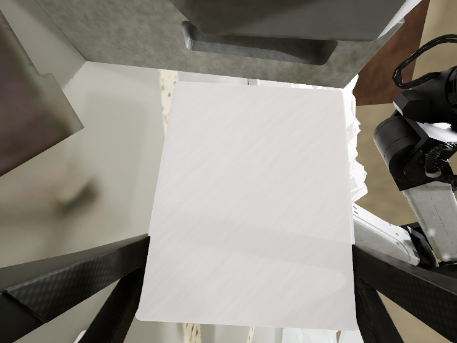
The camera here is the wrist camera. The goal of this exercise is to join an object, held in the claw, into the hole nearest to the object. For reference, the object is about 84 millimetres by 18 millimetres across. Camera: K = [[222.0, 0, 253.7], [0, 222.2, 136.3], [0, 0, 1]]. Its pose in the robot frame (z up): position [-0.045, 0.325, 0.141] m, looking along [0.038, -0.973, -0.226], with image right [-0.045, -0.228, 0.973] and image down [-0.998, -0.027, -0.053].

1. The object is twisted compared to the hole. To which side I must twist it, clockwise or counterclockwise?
Clockwise

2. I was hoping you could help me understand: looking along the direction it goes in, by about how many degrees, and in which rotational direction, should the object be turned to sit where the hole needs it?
6° clockwise

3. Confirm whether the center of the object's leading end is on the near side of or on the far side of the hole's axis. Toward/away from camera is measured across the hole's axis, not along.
Near side

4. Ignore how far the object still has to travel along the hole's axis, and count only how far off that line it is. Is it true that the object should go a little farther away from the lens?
Yes

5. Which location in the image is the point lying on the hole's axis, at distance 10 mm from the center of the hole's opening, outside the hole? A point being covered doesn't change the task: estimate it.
(259, 59)

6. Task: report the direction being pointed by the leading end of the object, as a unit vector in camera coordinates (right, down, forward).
[0.05, -0.96, 0.29]

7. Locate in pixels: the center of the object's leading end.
(258, 92)

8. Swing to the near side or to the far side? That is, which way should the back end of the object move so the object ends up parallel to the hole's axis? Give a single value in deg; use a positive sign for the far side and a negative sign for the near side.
-4

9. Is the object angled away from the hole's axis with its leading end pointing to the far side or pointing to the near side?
Near side

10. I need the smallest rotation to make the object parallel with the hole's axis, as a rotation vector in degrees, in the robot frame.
[1, 2, -4]

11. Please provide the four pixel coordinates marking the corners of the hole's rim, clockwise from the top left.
(180, 19), (340, 41), (323, 66), (186, 49)

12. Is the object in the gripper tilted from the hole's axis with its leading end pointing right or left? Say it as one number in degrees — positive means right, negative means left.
1

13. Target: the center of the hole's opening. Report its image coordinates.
(260, 45)

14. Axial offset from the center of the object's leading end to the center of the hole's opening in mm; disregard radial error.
33.2 mm

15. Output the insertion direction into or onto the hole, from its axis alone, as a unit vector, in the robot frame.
[0.94, -0.33, 0.00]

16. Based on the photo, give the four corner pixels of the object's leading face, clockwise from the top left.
(174, 79), (344, 88), (331, 103), (184, 95)

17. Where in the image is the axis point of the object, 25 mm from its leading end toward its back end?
(256, 138)
